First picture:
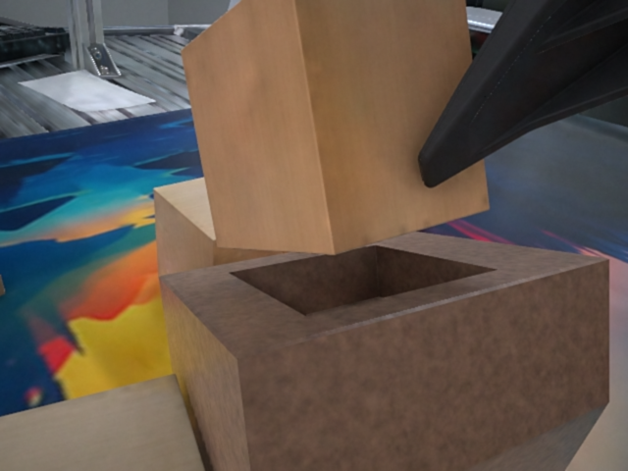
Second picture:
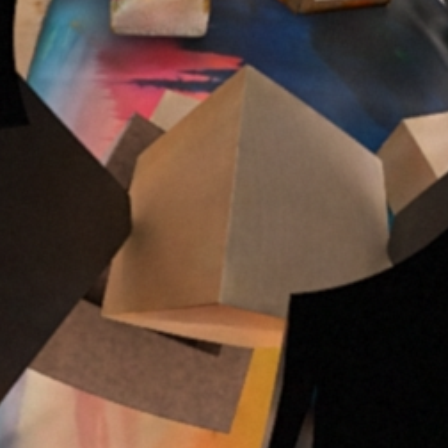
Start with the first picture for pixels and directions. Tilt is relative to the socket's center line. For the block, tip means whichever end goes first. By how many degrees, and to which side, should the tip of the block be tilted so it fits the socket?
4° to the left
